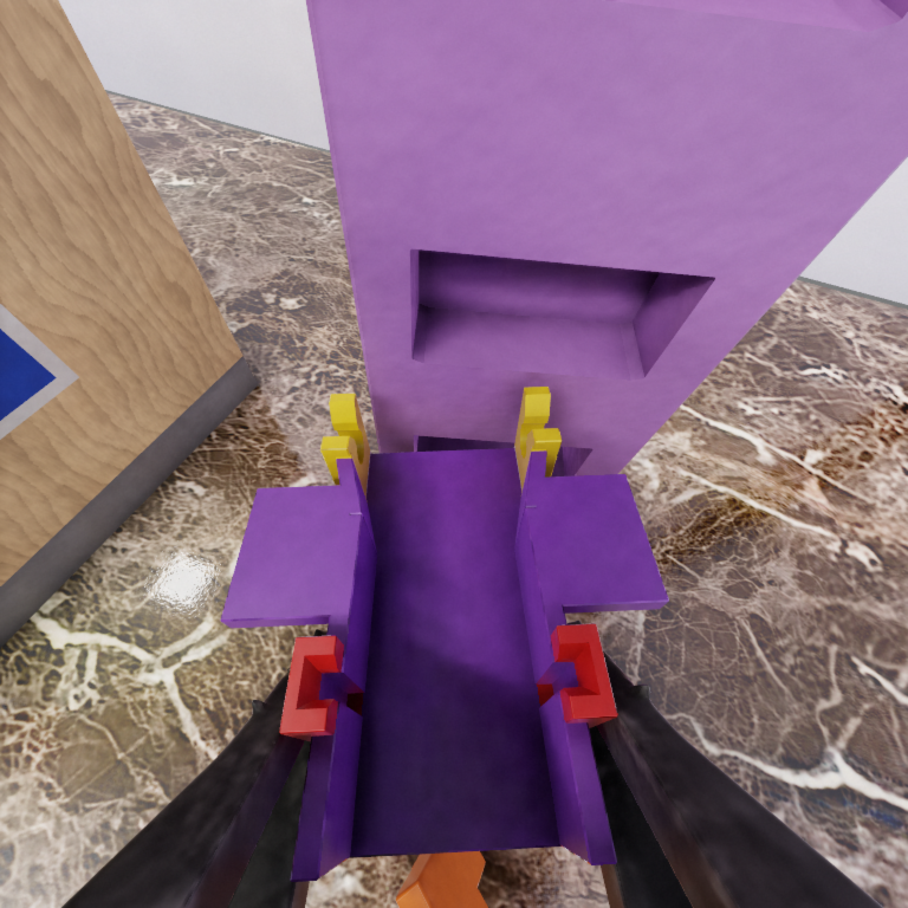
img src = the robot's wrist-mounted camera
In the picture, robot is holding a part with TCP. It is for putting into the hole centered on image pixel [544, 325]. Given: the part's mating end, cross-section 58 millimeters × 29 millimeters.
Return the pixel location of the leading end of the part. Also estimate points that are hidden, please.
[441, 425]
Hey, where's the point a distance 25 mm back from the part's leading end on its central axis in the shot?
[443, 498]
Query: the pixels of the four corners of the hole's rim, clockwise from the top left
[409, 248], [716, 277], [642, 381], [412, 362]
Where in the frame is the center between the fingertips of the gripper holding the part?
[449, 648]
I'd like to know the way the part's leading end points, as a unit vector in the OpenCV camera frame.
[-0.04, -0.79, 0.61]
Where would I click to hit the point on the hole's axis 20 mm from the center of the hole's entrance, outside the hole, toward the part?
[549, 394]
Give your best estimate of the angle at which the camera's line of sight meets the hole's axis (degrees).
45
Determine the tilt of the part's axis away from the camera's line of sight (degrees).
49
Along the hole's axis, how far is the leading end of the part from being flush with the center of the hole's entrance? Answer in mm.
7.9 mm
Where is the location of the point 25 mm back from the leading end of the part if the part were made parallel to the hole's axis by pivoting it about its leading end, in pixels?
[436, 504]
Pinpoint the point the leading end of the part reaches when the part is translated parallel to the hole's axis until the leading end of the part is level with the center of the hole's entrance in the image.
[443, 403]
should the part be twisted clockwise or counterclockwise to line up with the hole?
clockwise
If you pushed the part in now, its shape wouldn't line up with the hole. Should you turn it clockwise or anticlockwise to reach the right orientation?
Turn it clockwise.
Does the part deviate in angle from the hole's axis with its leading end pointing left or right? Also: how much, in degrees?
5 degrees left
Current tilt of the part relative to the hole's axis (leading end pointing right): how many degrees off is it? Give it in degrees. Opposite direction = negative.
-5
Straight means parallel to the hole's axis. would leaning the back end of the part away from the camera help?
yes
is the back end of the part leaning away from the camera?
no
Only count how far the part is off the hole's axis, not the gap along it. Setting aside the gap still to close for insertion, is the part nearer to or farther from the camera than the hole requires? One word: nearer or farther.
farther
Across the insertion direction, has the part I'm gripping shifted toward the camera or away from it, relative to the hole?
It has shifted away from the camera.
